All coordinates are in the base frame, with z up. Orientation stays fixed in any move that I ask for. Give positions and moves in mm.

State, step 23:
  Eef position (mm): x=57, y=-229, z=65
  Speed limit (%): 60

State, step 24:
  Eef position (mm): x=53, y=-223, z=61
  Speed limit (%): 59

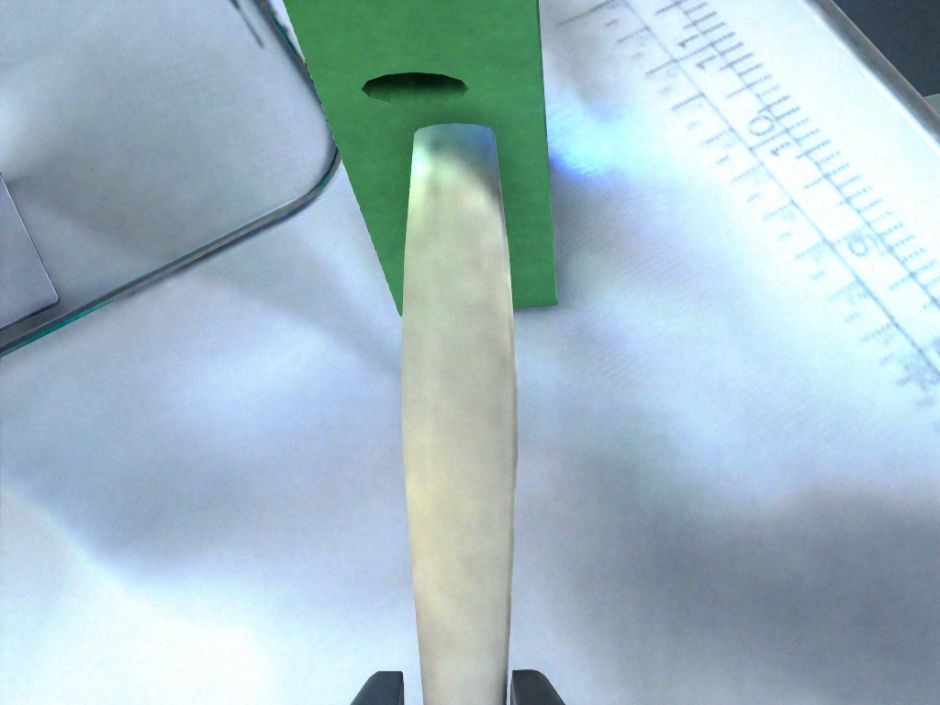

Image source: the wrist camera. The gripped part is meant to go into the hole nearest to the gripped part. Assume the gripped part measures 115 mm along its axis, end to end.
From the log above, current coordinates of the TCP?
x=53, y=-223, z=61

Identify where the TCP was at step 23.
x=57, y=-229, z=65
